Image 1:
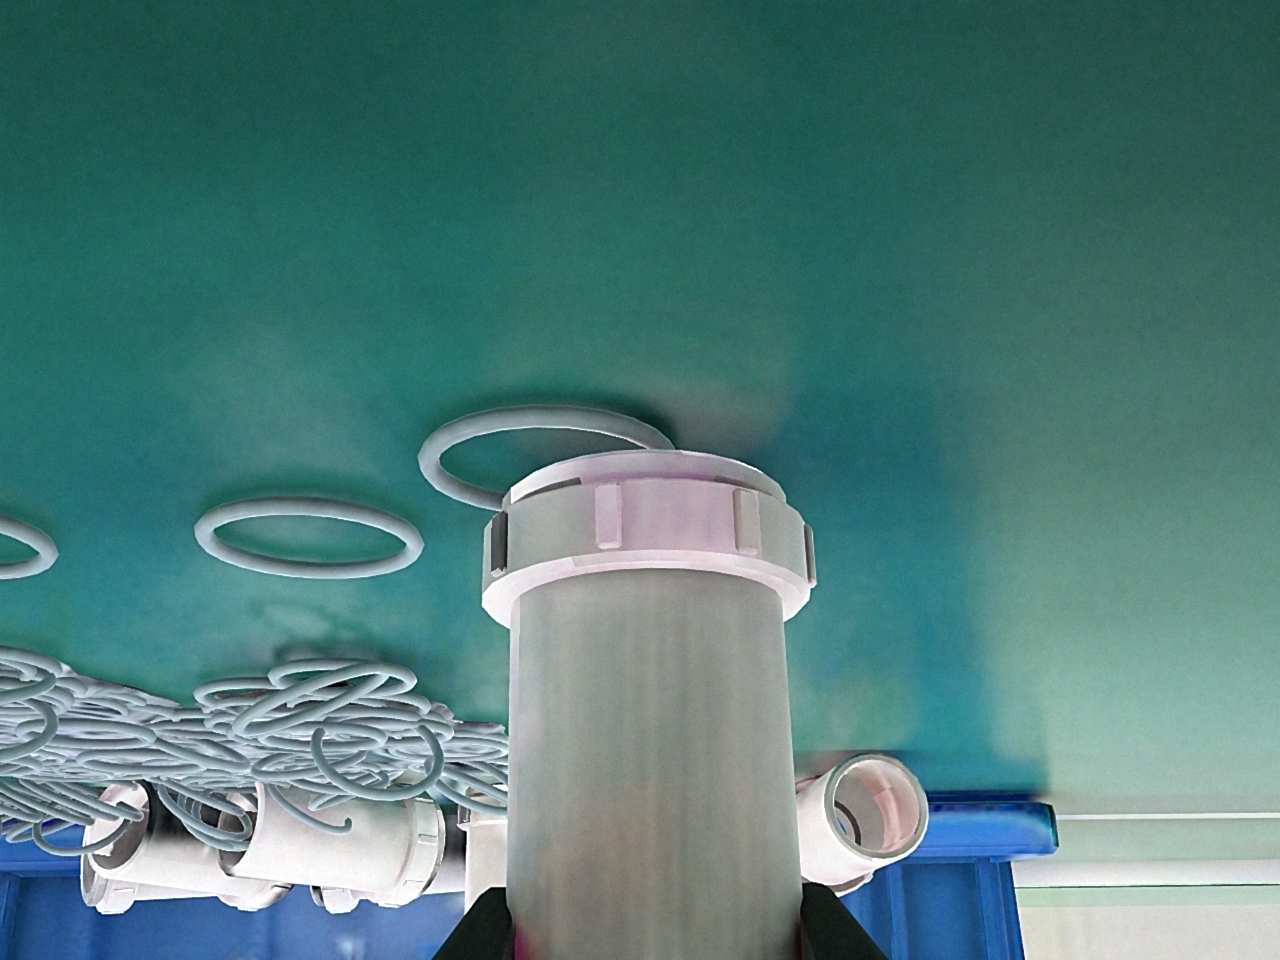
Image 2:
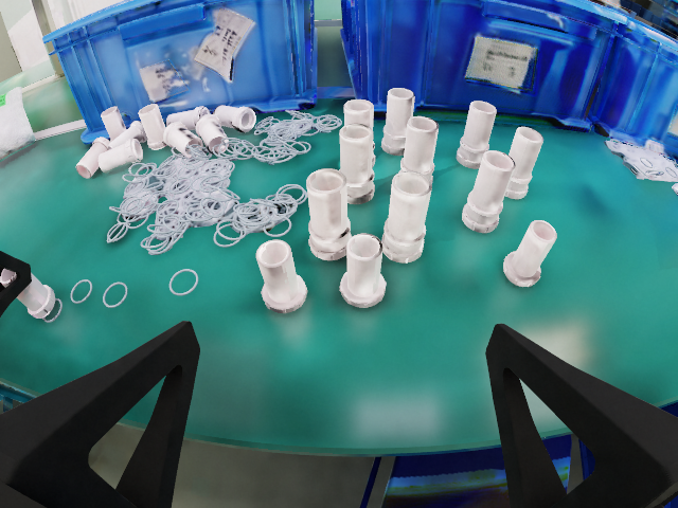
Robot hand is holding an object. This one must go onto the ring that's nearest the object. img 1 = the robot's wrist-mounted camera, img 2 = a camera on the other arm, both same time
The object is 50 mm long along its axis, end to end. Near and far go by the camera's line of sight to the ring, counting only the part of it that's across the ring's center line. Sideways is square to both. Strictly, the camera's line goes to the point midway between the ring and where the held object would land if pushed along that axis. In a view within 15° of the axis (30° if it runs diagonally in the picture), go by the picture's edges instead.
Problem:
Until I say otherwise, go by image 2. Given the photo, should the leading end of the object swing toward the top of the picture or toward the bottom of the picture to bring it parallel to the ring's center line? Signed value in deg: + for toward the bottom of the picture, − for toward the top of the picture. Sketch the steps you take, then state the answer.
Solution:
Leading end at (45, 305)
50 mm back along its center line: (9, 271)
If it were straight, that would be at (10, 270)
The difference has a component of 0.8 px toward the bottom of the picture
At about 1.2 px/mm, that's 0.8 / 1.2 = 0.7 mm
Its tail end leans asin(0.7 / 50) = 1° that way, so its leading end points toward the top of the picture
So: 1

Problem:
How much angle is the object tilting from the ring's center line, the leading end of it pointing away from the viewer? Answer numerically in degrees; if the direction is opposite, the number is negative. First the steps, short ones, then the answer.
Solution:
Leading end at (45, 305)
50 mm back along its center line: (9, 271)
If it were straight, that would be at (10, 270)
The difference has a component of 0.2 px away from the viewer
At about 0.56 px/mm, that's 0.2 / 0.56 = 0.4 mm
Its tail end leans asin(0.4 / 50) = 0° that way
So: 0

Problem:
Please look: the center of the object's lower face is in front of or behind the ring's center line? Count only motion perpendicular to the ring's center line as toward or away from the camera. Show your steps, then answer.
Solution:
Image 2: leading end at (45, 305), ring at (51, 309)
Image 1: leading end at (643, 501), ring at (549, 473)
Let g be the gap along the axis, d the offset away from image 2's camera, and s the offset downward in image 2
s ≈ 1.2 mm
In image 2 it looks 7.0 mm out along the axis: 0.81 g + 0.59 d = 7.0
In image 1 it looks 8.9 mm across the axis (right is positive): 0.95 d + 0.3 s = 8.9
Solving: g = 2.1 mm, d = 9.0 mm
So: Behind
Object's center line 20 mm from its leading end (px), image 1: (649, 713)
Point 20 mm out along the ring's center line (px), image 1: (545, 686)
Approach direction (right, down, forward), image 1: [-0.01, -0.93, 0.36]
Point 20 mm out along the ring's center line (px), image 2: (38, 296)
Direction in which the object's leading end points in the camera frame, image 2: [0.04, 0.62, 0.78]
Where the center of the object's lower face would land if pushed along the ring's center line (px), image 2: (46, 306)
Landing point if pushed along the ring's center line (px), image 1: (643, 481)

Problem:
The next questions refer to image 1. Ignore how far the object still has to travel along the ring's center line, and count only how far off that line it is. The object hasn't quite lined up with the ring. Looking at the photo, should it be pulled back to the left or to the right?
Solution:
It should be pulled back to the left.

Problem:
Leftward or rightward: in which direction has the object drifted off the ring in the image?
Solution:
Rightward
